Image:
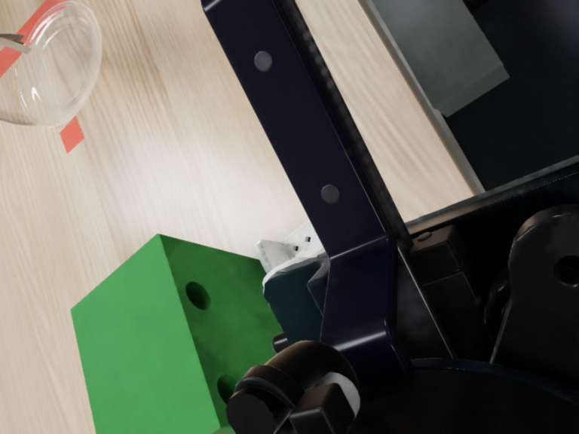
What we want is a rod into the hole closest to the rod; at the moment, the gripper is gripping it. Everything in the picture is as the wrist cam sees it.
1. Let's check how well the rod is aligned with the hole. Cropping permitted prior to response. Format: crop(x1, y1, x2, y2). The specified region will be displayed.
crop(170, 274, 330, 434)
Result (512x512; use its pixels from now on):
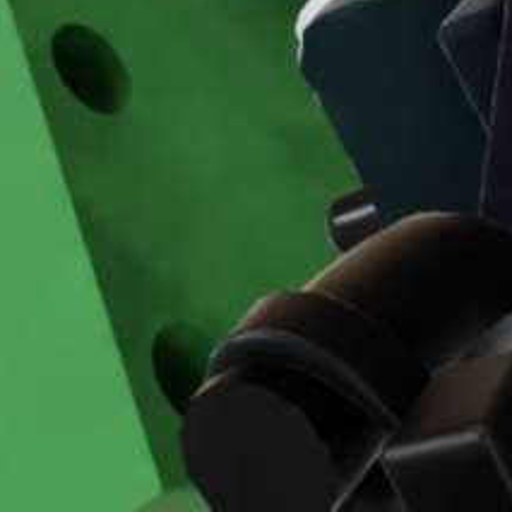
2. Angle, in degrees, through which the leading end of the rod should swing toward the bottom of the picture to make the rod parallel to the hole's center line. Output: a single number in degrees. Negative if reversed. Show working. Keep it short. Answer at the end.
Leading end at [335, 231]
10 mm back along its center line: [411, 205]
If it were straight, that would be at [402, 185]
The difference has a component of 21.7 px toward the bottom of the picture
At about 9.52 px/mm, that's 21.7 / 9.52 = 2.3 mm
Its rear end leans asin(2.3 / 10) = 13° that way, so its leading end points toward the top of the picture
Answer: 13
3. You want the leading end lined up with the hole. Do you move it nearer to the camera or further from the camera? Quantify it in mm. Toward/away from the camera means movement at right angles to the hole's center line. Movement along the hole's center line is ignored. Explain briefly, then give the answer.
Leading end at [335, 231], hole at [194, 375]
Gap along the axis ≈ 27.1 mm
Pushed straight in, it lands at [166, 346]
Its miss has a component of 9.9 px nearer to the camera
Scale that way ≈ 5.37 px/mm
Offset = 9.9 / 5.37 = 1.8 mm
Answer: further, 1.8 mm
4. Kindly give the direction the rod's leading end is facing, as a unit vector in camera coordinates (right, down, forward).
[-0.83, 0.37, 0.43]
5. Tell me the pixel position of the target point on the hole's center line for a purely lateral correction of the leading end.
[364, 261]
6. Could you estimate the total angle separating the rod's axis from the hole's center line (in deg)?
13°
